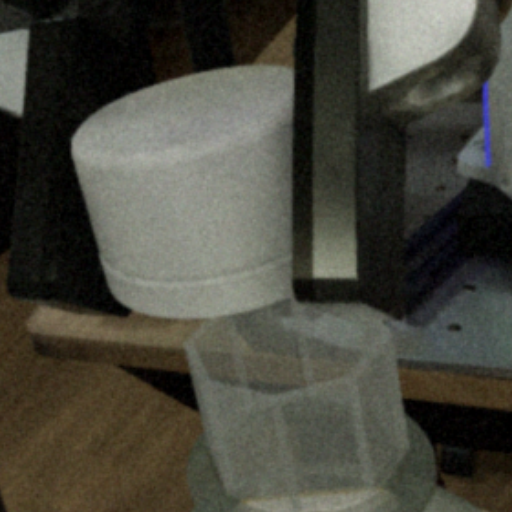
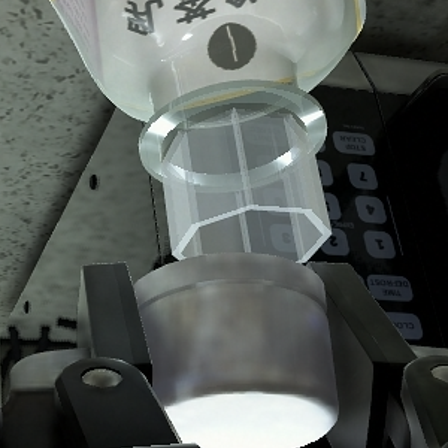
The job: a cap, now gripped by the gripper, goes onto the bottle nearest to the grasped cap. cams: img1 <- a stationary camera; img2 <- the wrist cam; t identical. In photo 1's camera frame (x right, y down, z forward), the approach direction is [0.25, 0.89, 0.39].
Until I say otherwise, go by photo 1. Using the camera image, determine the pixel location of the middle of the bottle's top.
[283, 338]
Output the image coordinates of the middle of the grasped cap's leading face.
[227, 259]
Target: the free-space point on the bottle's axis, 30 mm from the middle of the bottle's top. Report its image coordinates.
[243, 128]
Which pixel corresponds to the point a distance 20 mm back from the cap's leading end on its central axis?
[189, 120]
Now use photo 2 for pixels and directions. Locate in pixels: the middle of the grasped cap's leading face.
[223, 296]
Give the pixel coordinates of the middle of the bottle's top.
[251, 244]
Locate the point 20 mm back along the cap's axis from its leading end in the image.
[234, 417]
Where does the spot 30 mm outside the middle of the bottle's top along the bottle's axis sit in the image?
[281, 417]
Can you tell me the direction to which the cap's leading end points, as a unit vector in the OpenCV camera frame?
[-0.02, -0.87, 0.50]
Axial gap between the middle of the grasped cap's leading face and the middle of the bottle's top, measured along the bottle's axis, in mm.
10 mm
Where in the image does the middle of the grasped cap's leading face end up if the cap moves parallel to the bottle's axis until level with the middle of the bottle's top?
[214, 239]
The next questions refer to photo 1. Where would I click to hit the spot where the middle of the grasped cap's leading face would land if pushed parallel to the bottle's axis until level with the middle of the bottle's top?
[241, 325]
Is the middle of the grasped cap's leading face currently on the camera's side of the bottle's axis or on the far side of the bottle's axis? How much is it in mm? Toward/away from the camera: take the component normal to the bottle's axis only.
Far side, 5 mm
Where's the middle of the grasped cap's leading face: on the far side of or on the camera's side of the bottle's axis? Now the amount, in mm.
Far side, 5 mm
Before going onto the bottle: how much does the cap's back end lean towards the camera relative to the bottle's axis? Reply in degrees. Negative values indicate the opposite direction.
-0.8
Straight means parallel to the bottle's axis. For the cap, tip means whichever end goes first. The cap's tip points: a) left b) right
b
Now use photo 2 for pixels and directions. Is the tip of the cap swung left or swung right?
It's swung right.
